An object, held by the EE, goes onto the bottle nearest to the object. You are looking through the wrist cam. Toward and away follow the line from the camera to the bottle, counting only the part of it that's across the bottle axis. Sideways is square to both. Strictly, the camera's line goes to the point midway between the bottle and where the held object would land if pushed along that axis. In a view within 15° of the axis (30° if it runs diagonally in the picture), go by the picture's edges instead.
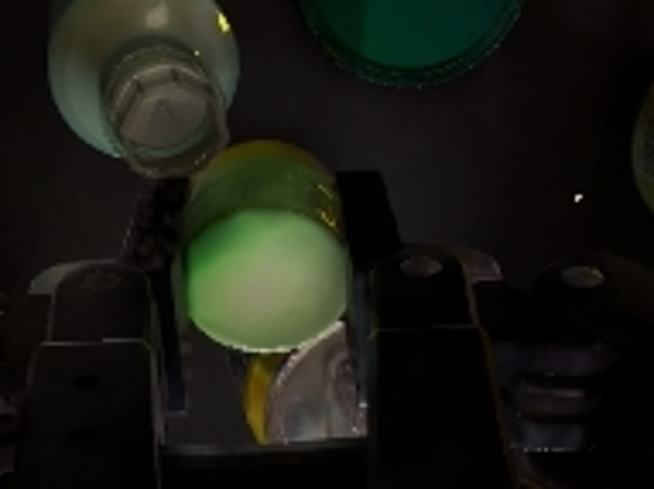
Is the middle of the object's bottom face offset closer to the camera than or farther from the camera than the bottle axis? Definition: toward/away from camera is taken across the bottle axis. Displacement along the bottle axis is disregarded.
farther

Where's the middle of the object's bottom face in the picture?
(263, 227)

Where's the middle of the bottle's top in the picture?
(175, 134)

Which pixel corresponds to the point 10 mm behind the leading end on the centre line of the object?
(264, 257)

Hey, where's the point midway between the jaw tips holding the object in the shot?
(265, 231)

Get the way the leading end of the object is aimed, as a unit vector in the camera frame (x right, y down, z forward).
[-0.07, -0.21, 0.97]

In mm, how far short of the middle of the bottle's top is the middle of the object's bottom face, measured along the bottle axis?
36 mm

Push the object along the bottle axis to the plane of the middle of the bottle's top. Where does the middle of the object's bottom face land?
(225, 164)

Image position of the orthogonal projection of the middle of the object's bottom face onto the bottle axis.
(202, 194)

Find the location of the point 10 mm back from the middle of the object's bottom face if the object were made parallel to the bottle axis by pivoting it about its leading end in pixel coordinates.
(276, 250)
